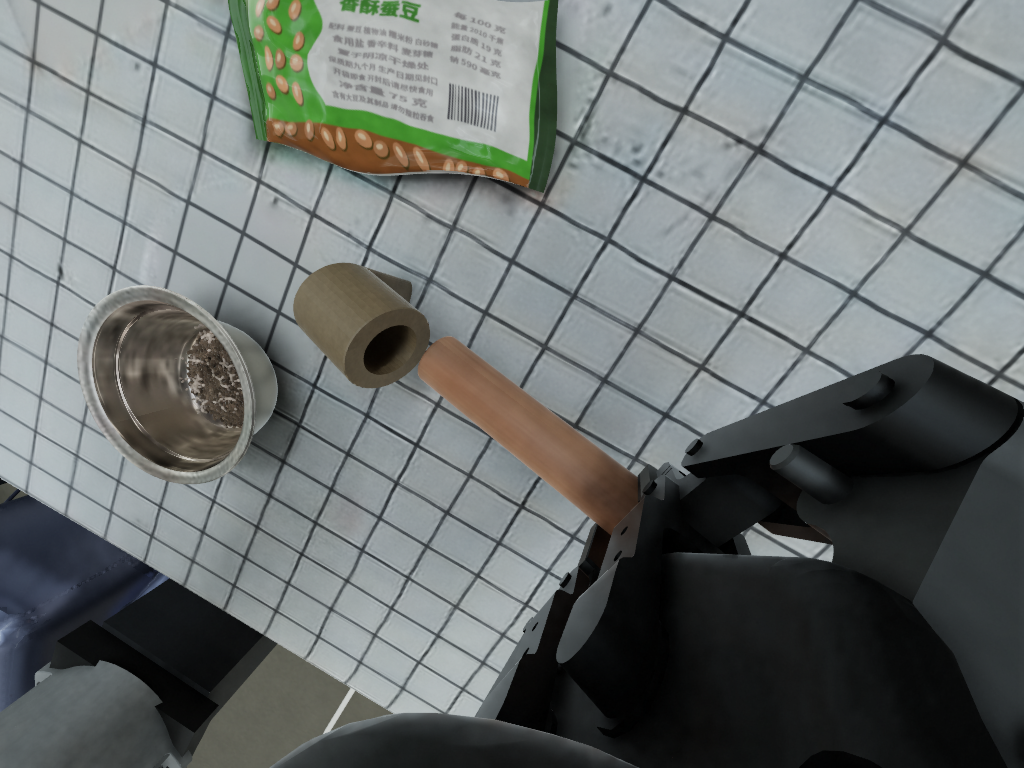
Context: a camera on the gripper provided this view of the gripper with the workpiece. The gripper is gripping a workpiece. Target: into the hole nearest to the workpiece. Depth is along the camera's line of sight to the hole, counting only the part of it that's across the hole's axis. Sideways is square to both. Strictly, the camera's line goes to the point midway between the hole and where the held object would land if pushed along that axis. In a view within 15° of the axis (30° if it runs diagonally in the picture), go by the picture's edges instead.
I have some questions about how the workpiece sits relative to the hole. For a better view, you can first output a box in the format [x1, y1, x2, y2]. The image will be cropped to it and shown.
[310, 160, 640, 490]
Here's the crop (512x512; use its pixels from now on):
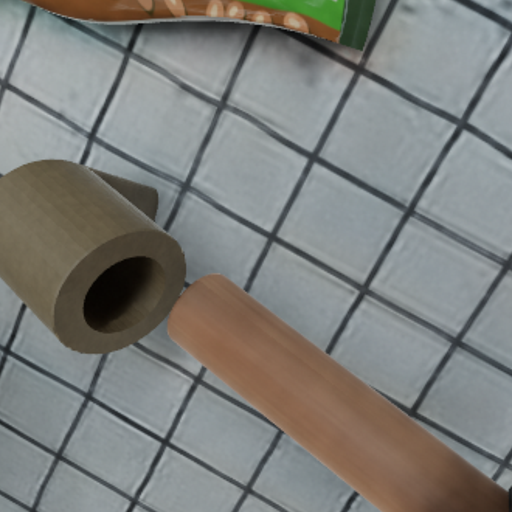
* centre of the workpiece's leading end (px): (195,304)
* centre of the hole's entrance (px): (126,296)
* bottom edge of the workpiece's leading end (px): (167,335)
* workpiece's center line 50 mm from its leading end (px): (317,401)
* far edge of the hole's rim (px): (149,313)
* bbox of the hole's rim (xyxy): [82, 256, 165, 332]
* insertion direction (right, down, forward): [-0.73, -0.60, 0.33]
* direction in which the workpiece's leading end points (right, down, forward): [-0.78, -0.60, 0.19]
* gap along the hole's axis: 17.8 mm
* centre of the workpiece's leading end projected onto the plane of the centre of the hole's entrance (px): (160,274)
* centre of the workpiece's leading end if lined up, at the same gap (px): (161,328)
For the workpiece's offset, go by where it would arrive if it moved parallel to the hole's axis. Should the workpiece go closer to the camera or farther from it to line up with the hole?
Closer
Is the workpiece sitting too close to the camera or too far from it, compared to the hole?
Too far
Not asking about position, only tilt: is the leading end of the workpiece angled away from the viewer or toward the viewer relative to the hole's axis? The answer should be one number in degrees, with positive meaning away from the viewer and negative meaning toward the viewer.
-8
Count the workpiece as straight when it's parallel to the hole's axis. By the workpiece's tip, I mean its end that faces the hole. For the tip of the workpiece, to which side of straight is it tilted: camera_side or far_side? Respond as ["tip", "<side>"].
["tip", "camera_side"]
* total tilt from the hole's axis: 8 degrees
